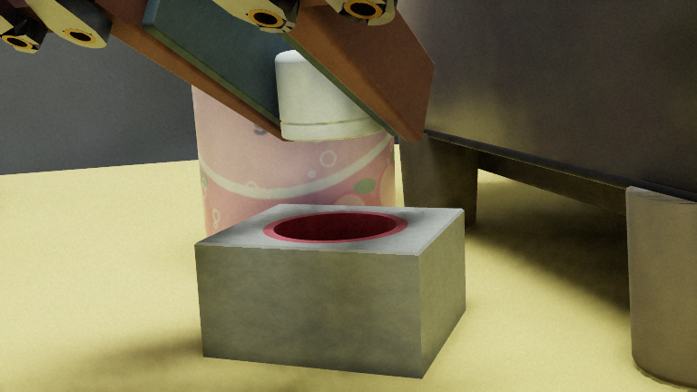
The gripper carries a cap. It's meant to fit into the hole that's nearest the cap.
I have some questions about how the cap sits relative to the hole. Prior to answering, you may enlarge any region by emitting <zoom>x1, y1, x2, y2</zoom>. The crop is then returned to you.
<zoom>240, 50, 510, 320</zoom>
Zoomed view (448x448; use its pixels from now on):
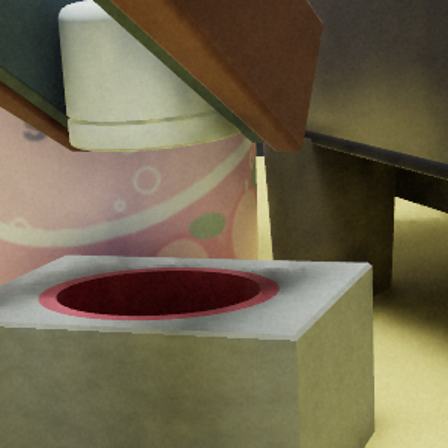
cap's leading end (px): [159, 135]
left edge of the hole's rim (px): [56, 296]
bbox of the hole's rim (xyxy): [56, 270, 261, 316]
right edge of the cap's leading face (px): [248, 126]
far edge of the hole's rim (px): [158, 271]
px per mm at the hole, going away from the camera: 1.4
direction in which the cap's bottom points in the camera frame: [0.10, 0.97, 0.23]
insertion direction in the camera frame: [0.04, 0.98, 0.18]
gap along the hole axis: 23.3 mm
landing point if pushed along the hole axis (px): [166, 289]
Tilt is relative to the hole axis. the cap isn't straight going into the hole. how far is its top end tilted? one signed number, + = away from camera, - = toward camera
-3°
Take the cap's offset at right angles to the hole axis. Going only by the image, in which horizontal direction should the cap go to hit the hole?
Leftward
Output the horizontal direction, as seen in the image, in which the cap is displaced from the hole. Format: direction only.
right
